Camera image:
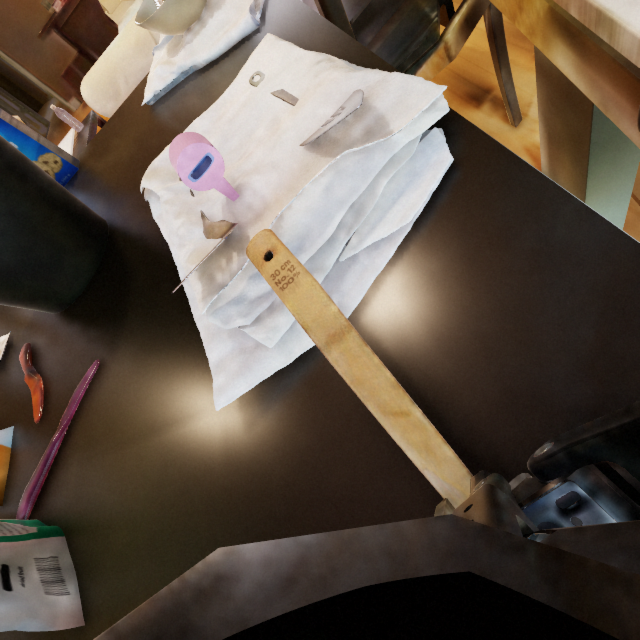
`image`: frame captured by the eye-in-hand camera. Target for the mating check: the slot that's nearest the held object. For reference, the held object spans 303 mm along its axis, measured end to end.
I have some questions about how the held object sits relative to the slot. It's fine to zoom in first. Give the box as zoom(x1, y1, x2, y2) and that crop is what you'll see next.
zoom(130, 120, 340, 330)
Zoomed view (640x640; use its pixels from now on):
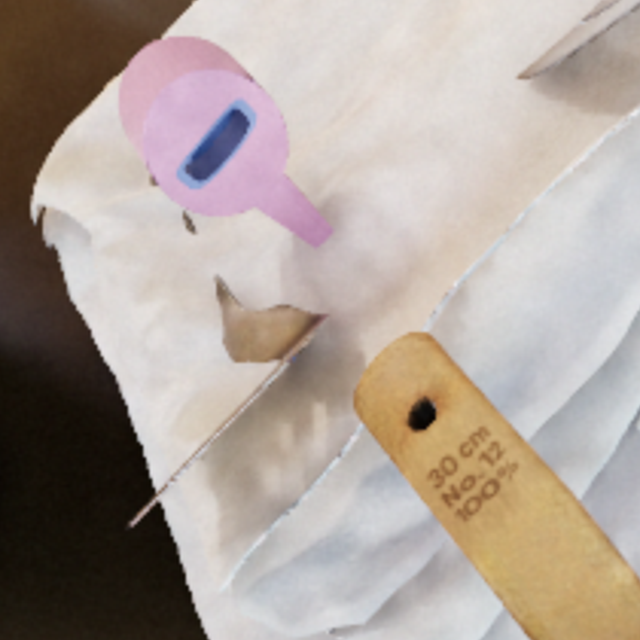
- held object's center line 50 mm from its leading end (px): (510, 515)
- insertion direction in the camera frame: [-0.48, -0.62, 0.62]
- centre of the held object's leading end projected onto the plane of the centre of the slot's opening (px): (219, 147)
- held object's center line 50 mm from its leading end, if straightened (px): (490, 500)
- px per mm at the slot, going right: 3.6
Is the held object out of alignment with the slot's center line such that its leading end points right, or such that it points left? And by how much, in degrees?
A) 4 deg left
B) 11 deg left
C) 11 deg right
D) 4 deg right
A
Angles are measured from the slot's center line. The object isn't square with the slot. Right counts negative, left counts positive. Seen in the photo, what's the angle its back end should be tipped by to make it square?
4°
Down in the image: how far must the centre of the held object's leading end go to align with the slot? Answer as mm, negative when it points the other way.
-0.4
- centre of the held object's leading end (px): (385, 363)
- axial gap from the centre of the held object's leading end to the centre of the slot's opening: 124.6 mm
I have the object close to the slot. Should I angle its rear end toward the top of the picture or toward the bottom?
Top
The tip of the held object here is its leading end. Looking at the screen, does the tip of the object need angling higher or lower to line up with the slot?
Lower
